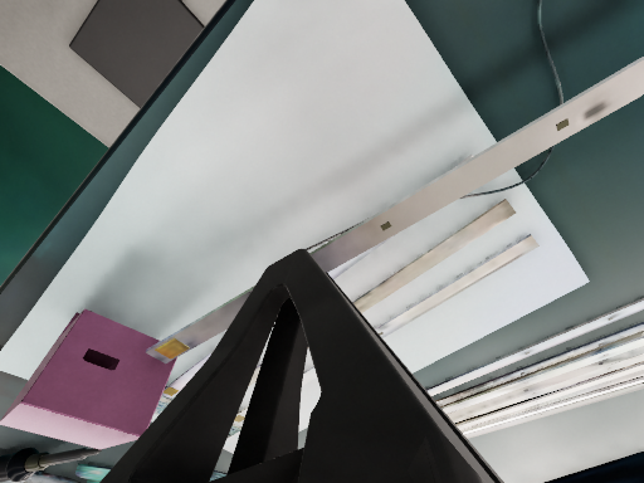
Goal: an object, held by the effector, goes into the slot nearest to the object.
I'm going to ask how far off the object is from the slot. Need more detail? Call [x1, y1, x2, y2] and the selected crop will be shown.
[20, 280, 220, 480]
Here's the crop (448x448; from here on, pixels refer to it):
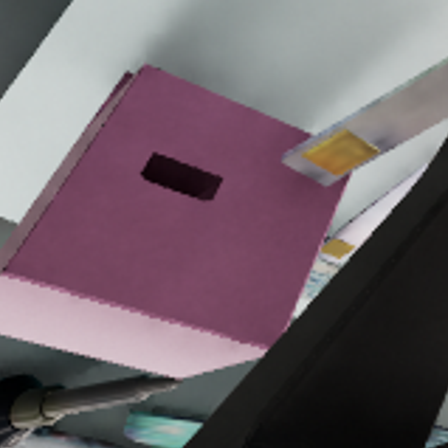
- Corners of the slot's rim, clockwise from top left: (153, 151), (224, 178), (210, 203), (137, 177)
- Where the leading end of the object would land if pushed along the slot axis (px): (249, 203)
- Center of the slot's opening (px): (182, 177)

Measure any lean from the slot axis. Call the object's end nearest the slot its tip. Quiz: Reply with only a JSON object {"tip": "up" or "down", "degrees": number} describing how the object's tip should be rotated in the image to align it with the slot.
{"tip": "up", "degrees": 14}
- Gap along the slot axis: 24.4 mm
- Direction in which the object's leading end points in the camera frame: [-0.83, 0.49, 0.25]
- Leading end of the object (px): (304, 170)
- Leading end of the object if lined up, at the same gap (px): (232, 140)

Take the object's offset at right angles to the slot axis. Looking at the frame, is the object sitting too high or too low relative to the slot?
Too low

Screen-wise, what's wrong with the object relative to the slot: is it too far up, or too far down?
It's too far down on the screen.
